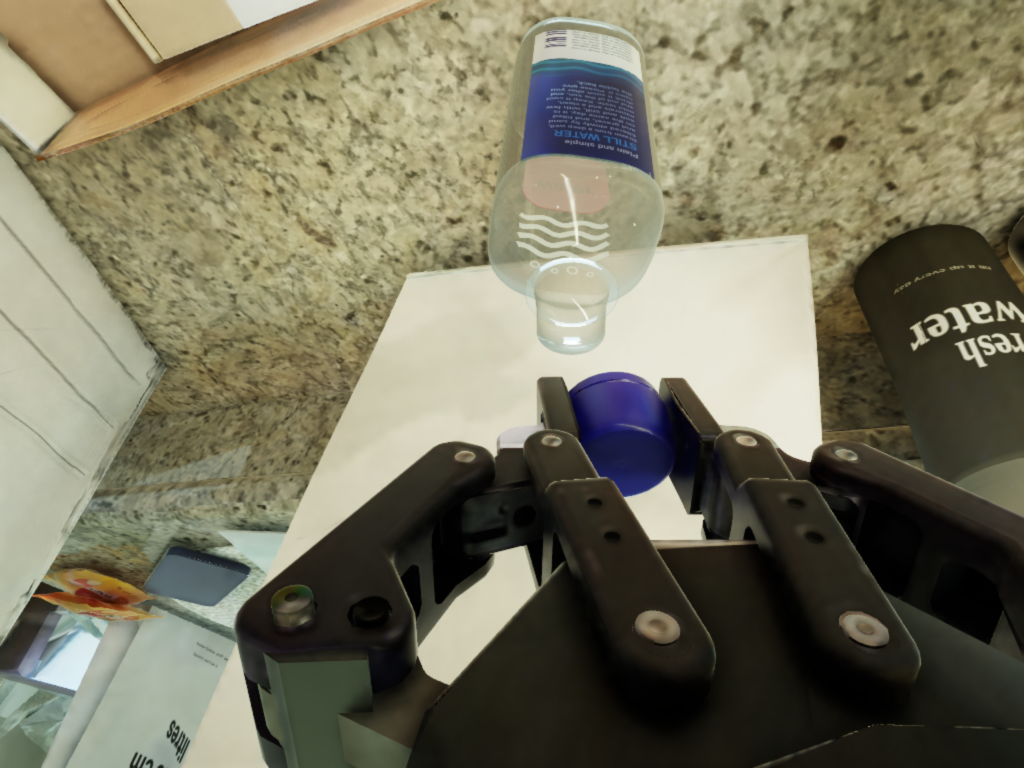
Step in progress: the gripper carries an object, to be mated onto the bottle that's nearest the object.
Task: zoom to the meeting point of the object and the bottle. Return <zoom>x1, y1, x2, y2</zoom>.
<zoom>460, 230, 770, 540</zoom>
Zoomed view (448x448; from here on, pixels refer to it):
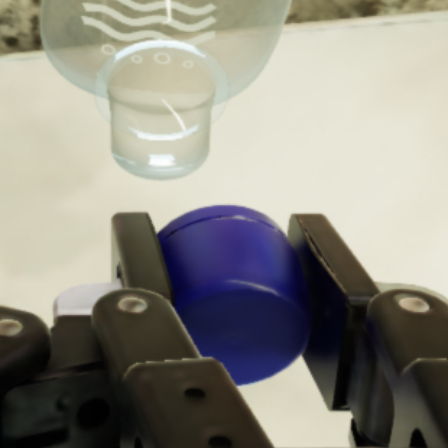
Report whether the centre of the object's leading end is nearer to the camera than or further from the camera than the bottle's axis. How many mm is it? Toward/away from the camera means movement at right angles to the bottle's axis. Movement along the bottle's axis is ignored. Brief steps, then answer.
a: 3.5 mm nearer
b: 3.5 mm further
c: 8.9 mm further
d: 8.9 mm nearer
Leading end at (216, 258), bottle at (160, 148)
Gap along the axis ≈ 37.8 mm
Pushed straight on, it lands at (211, 120)
Its miss has a component of 27.0 px nearer to the camera
Scale that way ≈ 3.03 px/mm
Offset = 27.0 / 3.03 = 8.9 mm
Answer: d
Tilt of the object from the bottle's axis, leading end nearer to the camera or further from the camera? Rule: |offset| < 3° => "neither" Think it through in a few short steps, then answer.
If it were straight, the object would be seen about 54° from end-on
It's seen about 43° from end-on
Its rear end leans 54 - 43 = 11° nearer to the camera, so its leading end points further from the camera
Answer: further
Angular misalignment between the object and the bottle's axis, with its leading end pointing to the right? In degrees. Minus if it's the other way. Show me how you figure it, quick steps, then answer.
Leading end at (216, 258)
20 mm back along its center line: (231, 333)
If it were straight, that would be at (218, 347)
The difference has a component of 12.5 px to the right
At about 5.6 px/mm, that's 12.5 / 5.6 = 2.2 mm
Its rear end leans asin(2.2 / 20) = 6° that way, so its leading end points to the left
Answer: -6
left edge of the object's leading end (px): (143, 264)
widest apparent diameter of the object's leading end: 147 px
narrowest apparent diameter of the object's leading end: 106 px
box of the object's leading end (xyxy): [143, 201, 289, 310]
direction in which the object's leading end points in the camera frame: [-0.02, -0.64, 0.77]
